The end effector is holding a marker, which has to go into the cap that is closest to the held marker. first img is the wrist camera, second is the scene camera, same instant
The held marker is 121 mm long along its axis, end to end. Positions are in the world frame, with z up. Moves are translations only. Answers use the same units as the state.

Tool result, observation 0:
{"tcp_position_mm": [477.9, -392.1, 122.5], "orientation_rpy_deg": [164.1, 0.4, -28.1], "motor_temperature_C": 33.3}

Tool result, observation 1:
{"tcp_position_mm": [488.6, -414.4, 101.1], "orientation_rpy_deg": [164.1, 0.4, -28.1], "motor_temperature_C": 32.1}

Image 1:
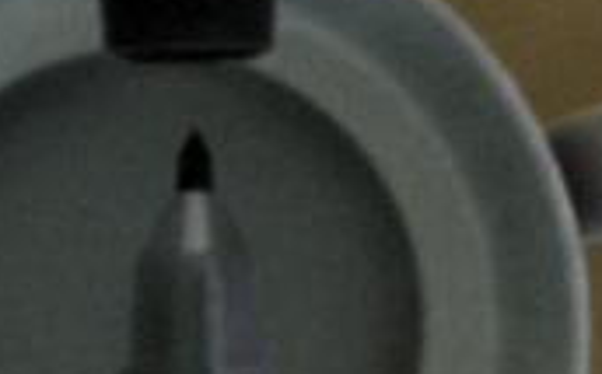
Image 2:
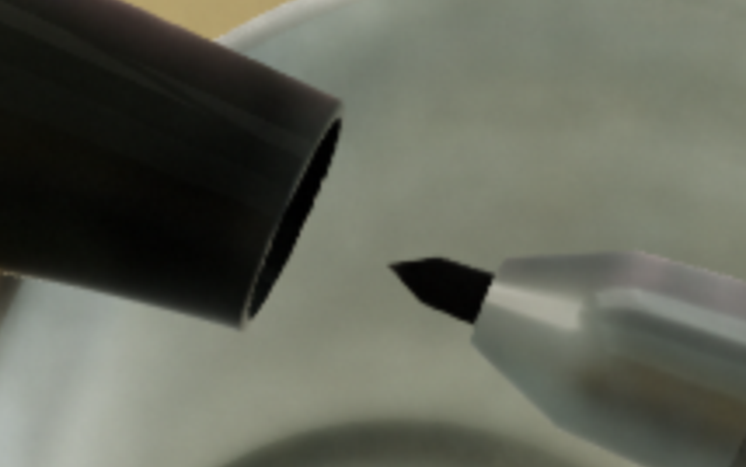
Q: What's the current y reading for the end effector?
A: -414.4
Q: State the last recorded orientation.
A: [164.1, 0.4, -28.1]
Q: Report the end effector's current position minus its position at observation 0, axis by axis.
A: [10.7, -22.3, -21.4]
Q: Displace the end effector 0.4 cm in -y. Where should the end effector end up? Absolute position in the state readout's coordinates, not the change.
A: [488.6, -418.4, 101.1]
